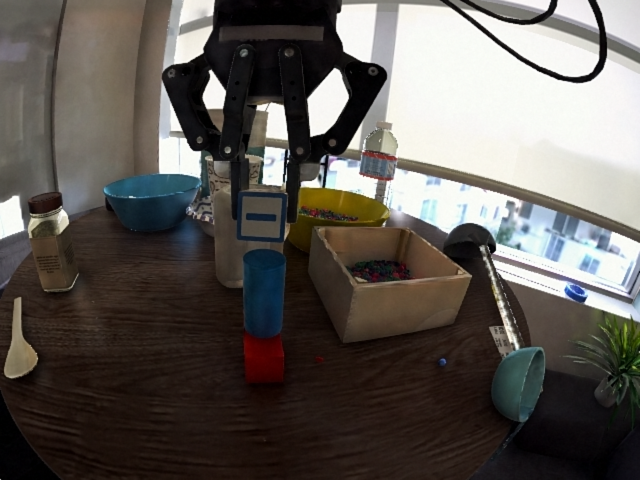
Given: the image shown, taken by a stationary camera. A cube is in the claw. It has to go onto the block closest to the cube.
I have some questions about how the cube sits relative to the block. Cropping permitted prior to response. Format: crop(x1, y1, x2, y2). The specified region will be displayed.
crop(190, 140, 320, 270)
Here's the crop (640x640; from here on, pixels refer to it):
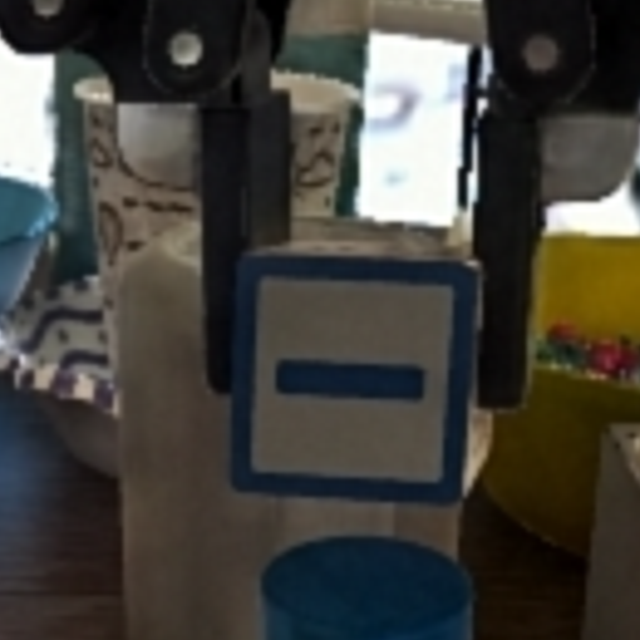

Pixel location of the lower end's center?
(367, 474)

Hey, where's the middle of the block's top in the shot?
(367, 578)

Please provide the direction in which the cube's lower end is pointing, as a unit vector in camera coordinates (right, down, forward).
[-0.06, 0.97, 0.22]

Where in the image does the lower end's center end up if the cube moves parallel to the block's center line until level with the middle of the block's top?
(363, 577)

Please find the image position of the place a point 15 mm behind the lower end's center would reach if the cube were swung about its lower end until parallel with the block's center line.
(372, 366)

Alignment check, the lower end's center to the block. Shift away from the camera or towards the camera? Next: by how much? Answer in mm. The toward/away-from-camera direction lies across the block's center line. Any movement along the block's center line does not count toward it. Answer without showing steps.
0.2 mm towards

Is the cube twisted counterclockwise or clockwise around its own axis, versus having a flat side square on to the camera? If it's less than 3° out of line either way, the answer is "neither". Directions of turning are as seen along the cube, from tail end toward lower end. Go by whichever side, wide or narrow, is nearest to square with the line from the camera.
clockwise

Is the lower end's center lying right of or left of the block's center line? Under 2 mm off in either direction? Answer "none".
none

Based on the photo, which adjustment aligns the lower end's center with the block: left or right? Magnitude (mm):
0.6 mm right

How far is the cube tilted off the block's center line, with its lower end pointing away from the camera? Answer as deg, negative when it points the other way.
-10

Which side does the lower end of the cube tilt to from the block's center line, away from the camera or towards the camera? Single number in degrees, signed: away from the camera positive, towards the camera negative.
-10

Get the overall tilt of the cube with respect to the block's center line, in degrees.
10
